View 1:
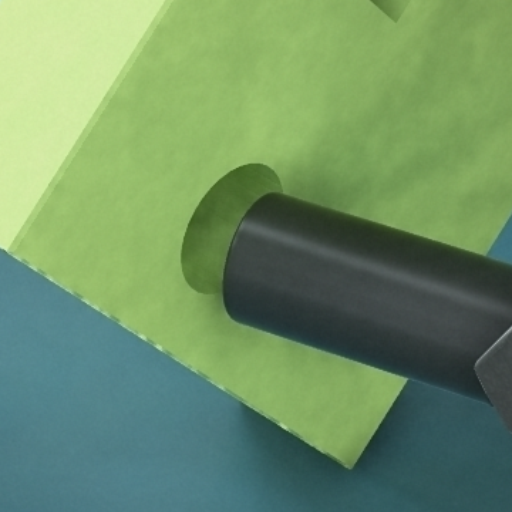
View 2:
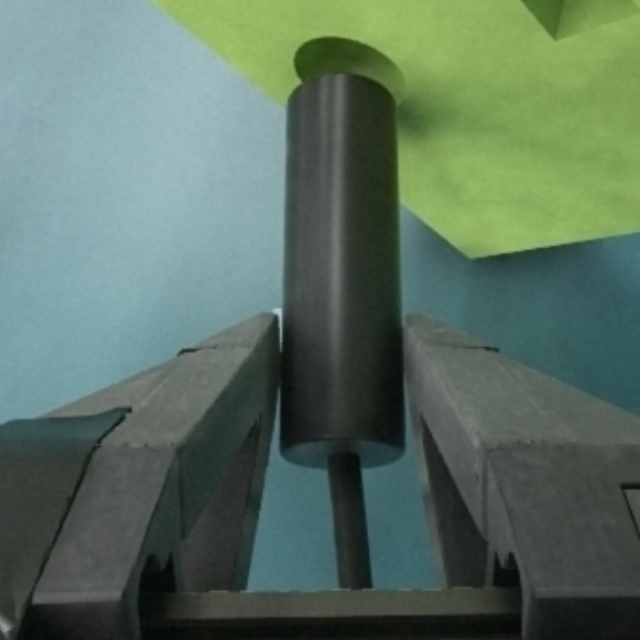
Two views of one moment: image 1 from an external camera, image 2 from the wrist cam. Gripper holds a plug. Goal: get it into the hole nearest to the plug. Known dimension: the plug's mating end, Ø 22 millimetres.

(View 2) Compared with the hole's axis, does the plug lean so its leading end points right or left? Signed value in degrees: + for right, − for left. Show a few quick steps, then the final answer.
Leading end at (341, 105)
50 mm back along its center line: (343, 338)
If it were straight, that would be at (271, 333)
The difference has a component of 69.5 px right
At about 5.52 px/mm, that's 69.5 / 5.52 = 12.6 mm
Its rear end leans asin(12.6 / 50) = 15° that way, so its leading end points left
Answer: -15
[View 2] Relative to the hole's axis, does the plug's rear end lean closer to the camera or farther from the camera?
Closer
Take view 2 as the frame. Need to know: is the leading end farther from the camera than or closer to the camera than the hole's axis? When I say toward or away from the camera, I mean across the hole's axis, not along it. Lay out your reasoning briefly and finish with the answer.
View 2: leading end at (341, 105), hole at (350, 77)
View 1: leading end at (253, 256), hole at (232, 229)
Let g be the gap along the axis, d the offset away from view 2's camera, and s the offset to the right in view 2
s ≈ 0.1 mm
In view 2 it looks 5.7 mm out along the axis: 0.82 g + 0.57 d = 5.7
In view 1 it looks 2.0 mm across the axis (down is positive): 0.84 d - 0.54 s = 2.0
Solving: g = 5.3 mm, d = 2.4 mm
Answer: Farther
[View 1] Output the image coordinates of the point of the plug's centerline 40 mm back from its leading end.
(477, 327)
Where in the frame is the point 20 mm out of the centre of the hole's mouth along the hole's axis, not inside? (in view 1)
(322, 281)
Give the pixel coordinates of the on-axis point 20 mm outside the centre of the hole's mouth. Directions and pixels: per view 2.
(323, 162)
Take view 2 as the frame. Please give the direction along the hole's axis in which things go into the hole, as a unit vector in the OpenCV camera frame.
[0.24, -0.92, 0.31]
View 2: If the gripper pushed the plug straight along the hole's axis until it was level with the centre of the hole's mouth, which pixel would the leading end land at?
(348, 84)
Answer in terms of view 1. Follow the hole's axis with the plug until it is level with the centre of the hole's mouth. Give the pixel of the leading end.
(230, 242)
